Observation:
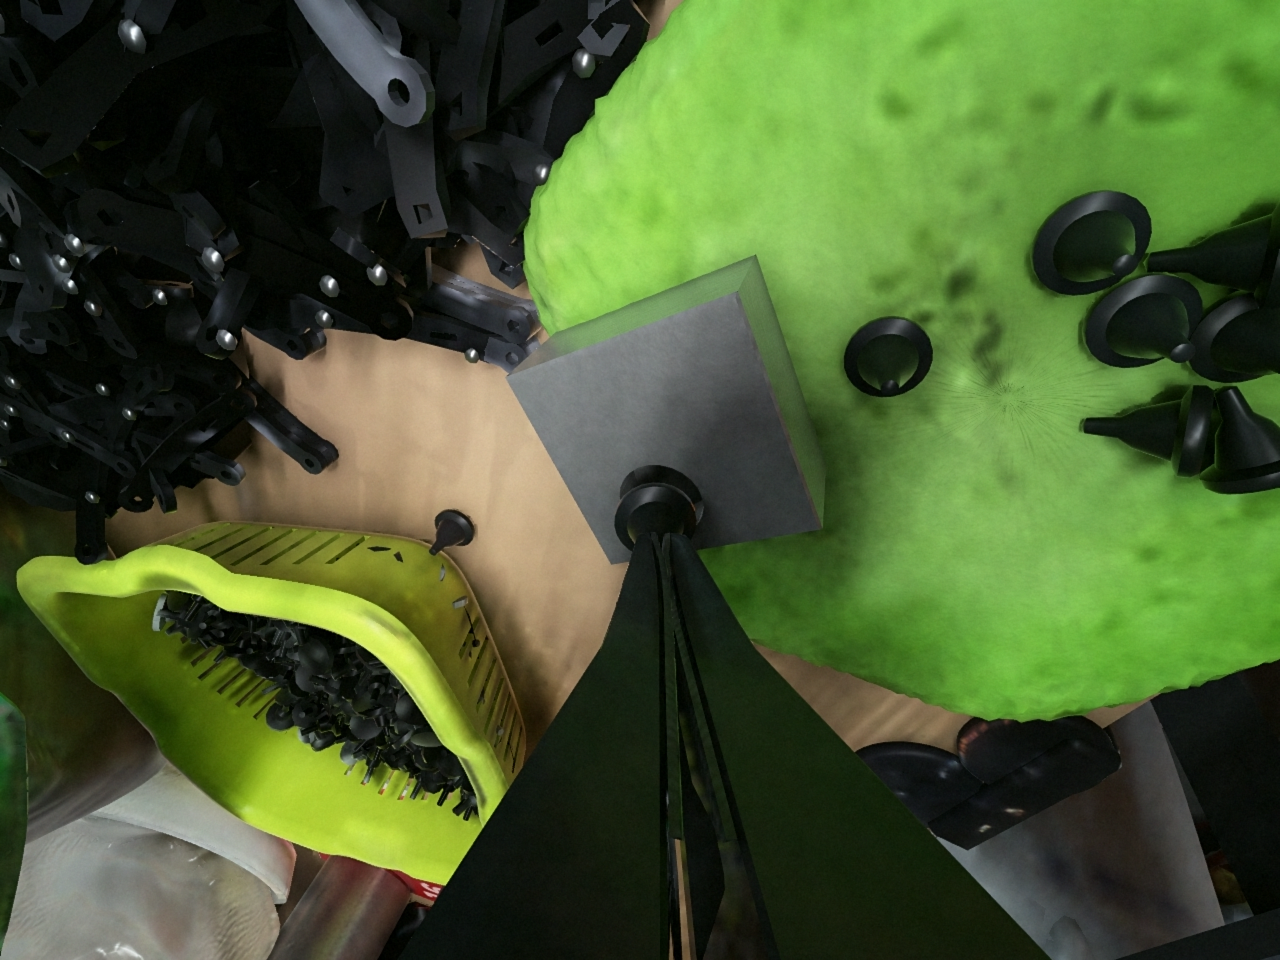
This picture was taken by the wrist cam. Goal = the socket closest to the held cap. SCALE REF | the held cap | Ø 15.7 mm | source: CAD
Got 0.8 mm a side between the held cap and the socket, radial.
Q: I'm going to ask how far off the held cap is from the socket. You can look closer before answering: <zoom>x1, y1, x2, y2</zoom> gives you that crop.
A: <zoom>560, 430, 720, 590</zoom>
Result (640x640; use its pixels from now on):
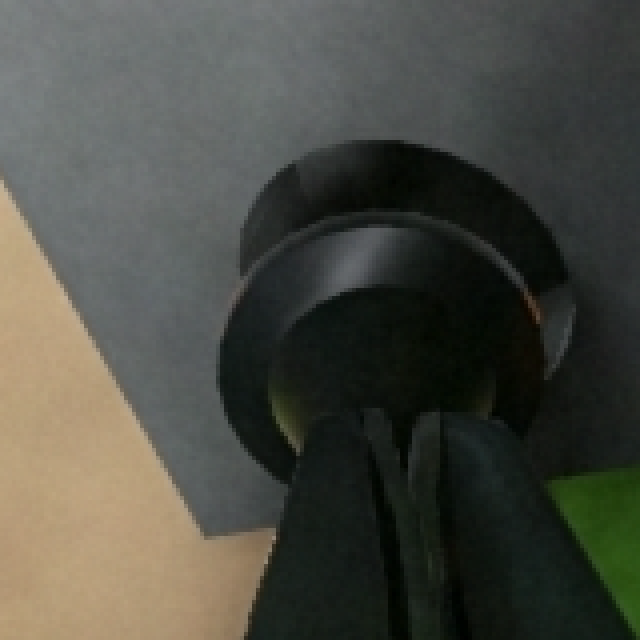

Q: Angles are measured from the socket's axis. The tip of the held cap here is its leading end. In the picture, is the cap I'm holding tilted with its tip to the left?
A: Yes

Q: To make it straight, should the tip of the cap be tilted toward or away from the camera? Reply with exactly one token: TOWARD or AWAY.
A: TOWARD

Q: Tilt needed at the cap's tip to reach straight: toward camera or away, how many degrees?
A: Toward, 13°

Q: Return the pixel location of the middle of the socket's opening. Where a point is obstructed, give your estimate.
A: (403, 286)

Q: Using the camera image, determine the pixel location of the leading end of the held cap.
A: (380, 344)

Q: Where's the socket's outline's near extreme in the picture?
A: (459, 156)

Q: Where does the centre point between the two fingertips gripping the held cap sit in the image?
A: (387, 532)

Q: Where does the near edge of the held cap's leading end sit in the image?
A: (431, 206)

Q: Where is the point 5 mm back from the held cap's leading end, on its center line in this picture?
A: (383, 398)

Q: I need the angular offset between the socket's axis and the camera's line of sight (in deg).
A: 39

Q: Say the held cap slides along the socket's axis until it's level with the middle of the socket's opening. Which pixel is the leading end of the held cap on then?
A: (403, 290)
